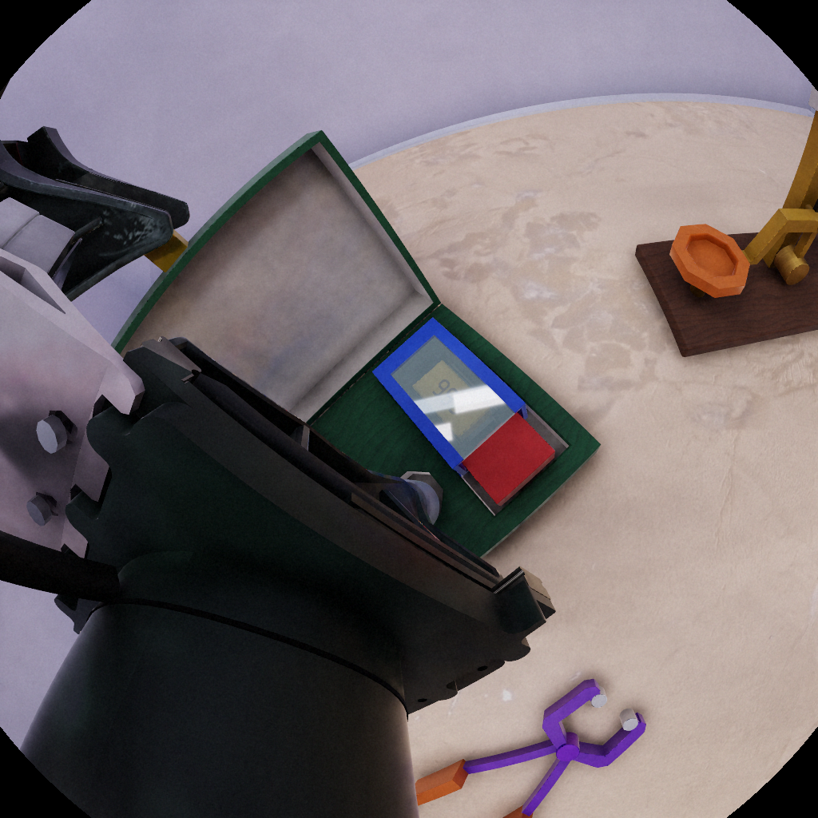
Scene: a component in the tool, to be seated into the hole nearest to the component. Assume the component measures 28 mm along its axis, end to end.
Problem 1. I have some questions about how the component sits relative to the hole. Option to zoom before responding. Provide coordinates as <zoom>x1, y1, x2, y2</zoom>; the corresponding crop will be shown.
<zoom>350, 460, 470, 580</zoom>
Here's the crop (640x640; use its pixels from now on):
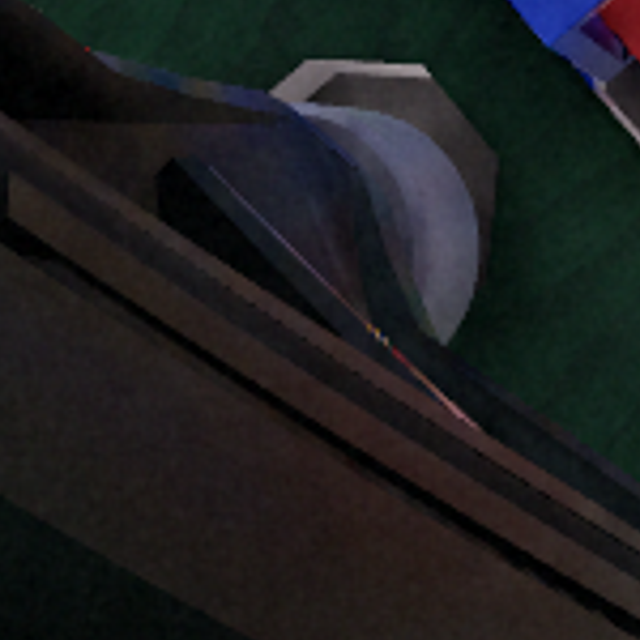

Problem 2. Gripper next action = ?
Swing the component's rear end 7° up in the image and 5° toward the camera, pivoting on its leading end. Move the component 3.4 mm up in the image and 3.7 mm away from the camera. Then guide it straight in.
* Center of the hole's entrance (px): (343, 209)
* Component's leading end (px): (354, 248)
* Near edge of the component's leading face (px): (480, 281)
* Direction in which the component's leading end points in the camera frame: [0.47, 0.23, 0.85]
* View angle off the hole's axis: 22°
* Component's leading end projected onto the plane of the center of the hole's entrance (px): (370, 252)
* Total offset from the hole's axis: 5.0 mm
